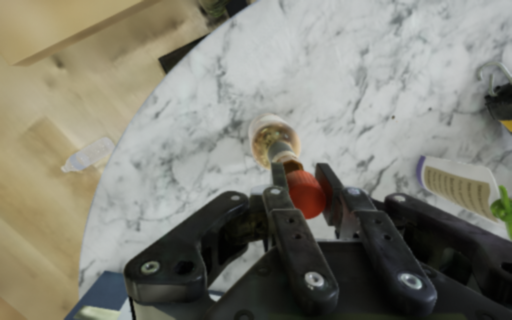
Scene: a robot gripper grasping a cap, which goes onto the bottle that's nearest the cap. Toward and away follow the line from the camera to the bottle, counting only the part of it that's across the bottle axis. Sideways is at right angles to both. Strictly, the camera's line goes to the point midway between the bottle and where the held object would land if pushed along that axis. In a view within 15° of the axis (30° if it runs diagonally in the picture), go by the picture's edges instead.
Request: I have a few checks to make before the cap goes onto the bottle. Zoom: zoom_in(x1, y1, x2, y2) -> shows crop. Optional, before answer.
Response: zoom_in(240, 150, 340, 250)
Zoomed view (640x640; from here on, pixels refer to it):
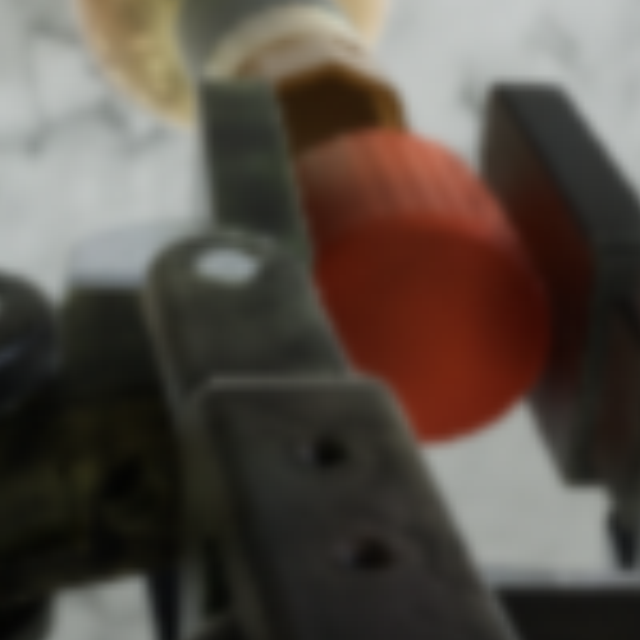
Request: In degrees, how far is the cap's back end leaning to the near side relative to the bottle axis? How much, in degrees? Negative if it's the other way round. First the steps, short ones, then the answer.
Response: If it were straight, the cap would be seen about 23° from end-on
It's seen about 30° from end-on
Its back end leans 30 - 23 = 7° to the far side, so its leading end points to the near side
Final answer: -7
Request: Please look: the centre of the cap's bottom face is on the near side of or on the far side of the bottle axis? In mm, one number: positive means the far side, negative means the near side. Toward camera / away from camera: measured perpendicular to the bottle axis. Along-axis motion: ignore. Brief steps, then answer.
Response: Leading end at (376, 237), bottle at (325, 146)
Gap along the axis ≈ 19.2 mm
Pushed straight on, it lands at (340, 174)
Its miss has a component of 31.8 px to the far side
Scale that way ≈ 8.98 px/mm
Offset = 31.8 / 8.98 = 3.5 mm
Final answer: 3.5
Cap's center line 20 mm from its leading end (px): (418, 349)
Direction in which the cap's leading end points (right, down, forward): [-0.03, -0.38, 0.93]
